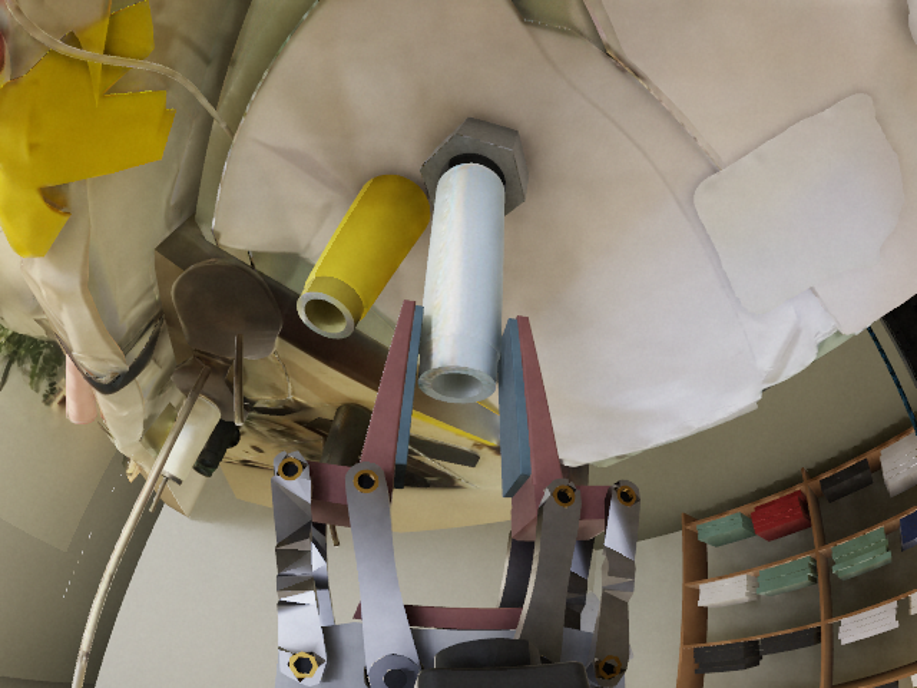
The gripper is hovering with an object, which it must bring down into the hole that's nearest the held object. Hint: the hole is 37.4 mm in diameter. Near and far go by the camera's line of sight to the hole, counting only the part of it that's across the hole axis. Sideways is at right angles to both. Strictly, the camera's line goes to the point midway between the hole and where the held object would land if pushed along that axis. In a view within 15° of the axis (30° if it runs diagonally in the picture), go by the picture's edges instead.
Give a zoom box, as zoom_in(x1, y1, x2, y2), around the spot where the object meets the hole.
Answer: zoom_in(260, 60, 570, 370)
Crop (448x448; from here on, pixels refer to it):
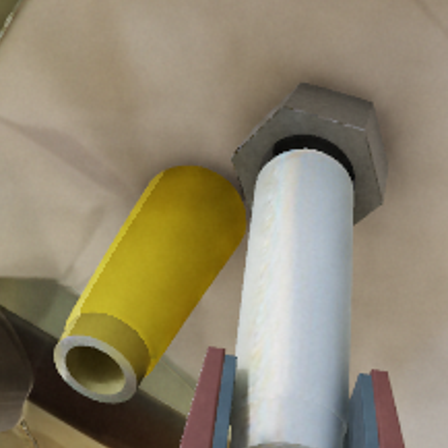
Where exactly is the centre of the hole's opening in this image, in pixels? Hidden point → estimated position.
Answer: (306, 179)
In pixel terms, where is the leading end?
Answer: (304, 186)
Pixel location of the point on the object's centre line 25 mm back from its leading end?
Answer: (301, 226)
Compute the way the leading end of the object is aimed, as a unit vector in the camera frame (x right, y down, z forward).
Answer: [0.06, -0.82, 0.56]
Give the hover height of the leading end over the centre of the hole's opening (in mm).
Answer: 4.9
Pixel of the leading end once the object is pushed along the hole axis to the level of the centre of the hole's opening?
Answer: (307, 181)
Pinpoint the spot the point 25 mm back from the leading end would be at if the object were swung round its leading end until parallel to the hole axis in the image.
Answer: (291, 217)
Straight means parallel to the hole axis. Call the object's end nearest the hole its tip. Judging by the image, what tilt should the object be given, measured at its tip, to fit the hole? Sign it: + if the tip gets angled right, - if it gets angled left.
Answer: 10.4°
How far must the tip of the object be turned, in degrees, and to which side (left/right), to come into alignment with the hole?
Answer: 10.4 degrees, right
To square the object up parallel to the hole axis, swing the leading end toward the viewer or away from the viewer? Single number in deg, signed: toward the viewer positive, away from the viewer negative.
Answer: -5.1
